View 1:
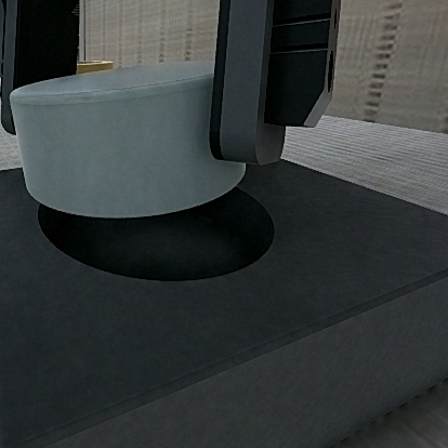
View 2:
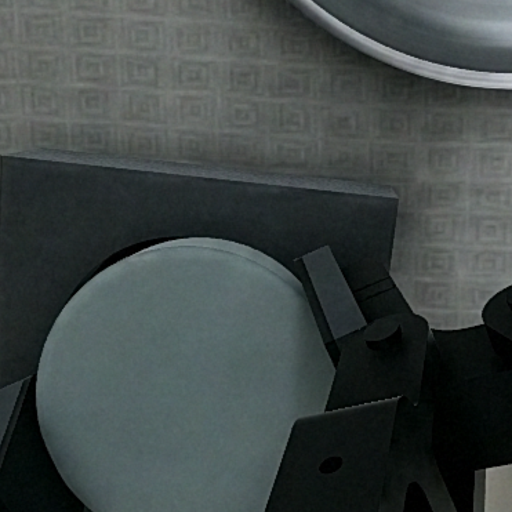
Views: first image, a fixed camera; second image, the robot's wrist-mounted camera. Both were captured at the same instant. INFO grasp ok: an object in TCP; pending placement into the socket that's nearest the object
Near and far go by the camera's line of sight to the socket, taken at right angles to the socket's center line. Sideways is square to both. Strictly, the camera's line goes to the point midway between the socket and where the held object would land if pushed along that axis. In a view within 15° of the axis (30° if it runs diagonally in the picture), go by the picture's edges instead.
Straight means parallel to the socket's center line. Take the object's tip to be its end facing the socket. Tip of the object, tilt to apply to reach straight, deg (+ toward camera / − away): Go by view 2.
6°
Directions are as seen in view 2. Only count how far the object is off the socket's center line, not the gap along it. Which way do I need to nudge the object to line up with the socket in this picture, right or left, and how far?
Left, 3.7 mm
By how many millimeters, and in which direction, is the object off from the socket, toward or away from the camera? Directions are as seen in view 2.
4.1 mm toward the camera
